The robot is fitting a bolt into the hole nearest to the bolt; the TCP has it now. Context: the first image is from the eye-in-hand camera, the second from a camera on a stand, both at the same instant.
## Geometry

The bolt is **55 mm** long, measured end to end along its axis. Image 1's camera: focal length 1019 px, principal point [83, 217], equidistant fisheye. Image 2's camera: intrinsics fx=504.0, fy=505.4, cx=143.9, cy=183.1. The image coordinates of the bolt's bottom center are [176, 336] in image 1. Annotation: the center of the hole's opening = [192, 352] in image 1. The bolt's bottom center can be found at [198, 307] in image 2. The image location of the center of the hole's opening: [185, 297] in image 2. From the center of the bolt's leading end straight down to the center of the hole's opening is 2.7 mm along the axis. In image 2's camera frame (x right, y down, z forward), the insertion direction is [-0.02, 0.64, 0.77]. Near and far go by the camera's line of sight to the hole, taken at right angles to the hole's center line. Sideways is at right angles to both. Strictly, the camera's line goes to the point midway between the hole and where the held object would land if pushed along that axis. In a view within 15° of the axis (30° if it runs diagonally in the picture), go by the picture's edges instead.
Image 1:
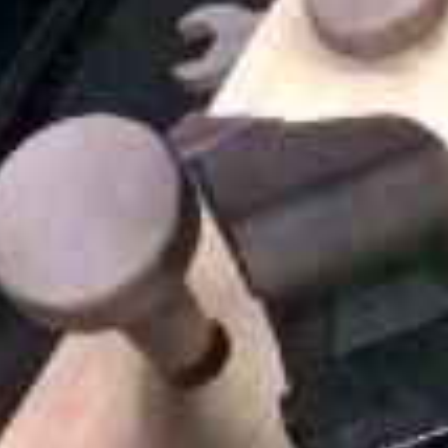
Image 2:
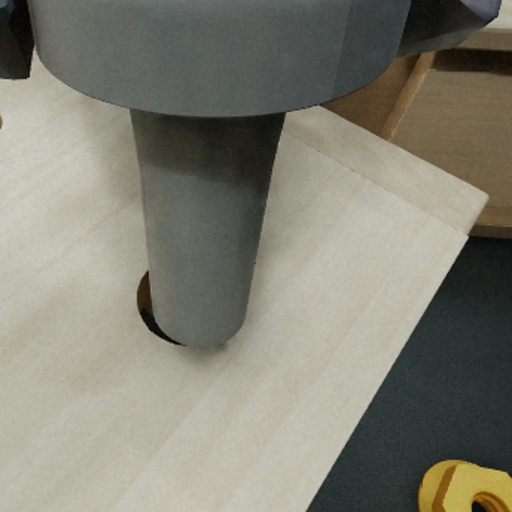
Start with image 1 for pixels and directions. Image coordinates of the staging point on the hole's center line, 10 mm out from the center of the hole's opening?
[173, 327]
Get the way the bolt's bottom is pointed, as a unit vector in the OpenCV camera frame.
[0.35, 0.46, 0.82]
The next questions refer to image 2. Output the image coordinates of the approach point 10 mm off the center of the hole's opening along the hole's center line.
[191, 266]
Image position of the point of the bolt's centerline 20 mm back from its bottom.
[202, 212]
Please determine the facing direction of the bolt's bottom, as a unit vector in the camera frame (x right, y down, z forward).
[0.04, 0.77, 0.64]
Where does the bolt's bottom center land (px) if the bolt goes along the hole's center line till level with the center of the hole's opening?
[197, 315]
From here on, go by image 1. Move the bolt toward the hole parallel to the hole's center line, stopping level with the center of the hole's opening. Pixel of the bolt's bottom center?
[181, 343]
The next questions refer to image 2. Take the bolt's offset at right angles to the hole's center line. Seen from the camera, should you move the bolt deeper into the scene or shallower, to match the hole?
Deeper
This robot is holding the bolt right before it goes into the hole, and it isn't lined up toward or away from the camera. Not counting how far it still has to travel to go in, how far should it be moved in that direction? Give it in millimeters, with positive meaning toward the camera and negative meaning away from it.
-2.5 mm
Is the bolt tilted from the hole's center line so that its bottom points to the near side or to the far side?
Near side
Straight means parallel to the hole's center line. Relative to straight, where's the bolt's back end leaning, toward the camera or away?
It's leaning away from the camera.
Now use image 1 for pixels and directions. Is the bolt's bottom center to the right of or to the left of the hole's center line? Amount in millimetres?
0.5 mm left
